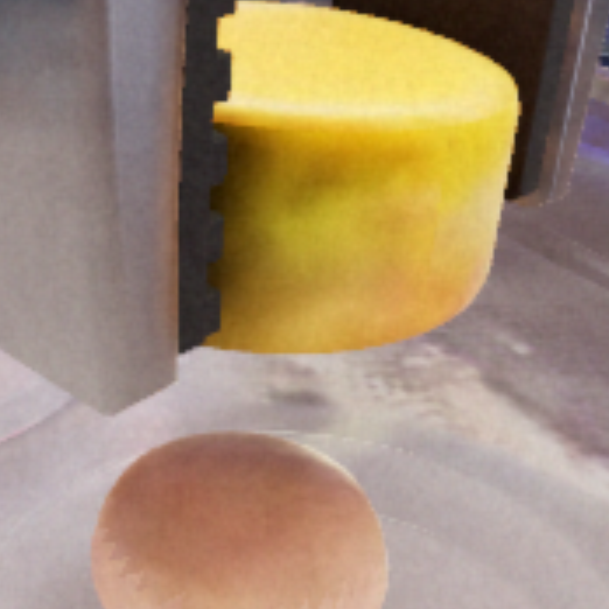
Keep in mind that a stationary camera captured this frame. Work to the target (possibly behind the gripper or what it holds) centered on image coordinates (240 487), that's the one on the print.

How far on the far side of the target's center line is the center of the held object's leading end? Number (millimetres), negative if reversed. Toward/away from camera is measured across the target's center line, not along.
4

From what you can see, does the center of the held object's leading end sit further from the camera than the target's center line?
Yes

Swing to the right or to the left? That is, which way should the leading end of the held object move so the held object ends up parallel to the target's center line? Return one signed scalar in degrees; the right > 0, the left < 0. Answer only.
0

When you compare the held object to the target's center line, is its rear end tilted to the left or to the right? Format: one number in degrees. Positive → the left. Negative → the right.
0

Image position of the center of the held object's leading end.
[267, 242]

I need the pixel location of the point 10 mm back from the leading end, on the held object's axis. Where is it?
[284, 108]

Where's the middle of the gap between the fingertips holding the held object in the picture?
[278, 202]

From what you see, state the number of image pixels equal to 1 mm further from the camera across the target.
8.0

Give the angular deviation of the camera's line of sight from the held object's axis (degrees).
65

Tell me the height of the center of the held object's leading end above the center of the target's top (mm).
19

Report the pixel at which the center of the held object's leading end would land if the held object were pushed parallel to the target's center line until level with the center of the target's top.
[250, 460]

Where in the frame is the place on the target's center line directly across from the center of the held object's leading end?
[256, 264]

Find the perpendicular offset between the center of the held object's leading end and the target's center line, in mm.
4
